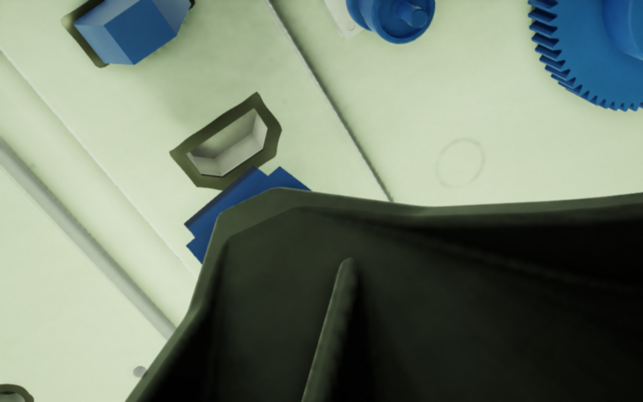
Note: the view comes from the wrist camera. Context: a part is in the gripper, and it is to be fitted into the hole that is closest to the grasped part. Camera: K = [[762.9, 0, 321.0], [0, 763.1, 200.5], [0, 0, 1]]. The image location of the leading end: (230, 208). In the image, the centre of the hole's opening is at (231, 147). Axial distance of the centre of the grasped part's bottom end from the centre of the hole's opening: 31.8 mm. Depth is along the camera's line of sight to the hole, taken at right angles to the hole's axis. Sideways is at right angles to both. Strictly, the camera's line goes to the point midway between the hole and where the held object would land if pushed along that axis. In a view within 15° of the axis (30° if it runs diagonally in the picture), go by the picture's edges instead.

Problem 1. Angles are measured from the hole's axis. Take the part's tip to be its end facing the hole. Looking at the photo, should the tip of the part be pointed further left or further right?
It should be pointed further right.
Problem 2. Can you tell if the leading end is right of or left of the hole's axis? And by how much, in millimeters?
left, 5.8 mm
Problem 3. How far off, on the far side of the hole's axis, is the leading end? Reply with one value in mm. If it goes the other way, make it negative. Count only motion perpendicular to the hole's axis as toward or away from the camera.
-3.4
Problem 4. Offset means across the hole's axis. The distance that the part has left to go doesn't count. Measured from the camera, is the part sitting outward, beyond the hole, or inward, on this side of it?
Inward
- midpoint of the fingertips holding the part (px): (272, 229)
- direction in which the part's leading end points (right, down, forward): [-0.46, -0.34, 0.82]
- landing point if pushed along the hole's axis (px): (202, 146)
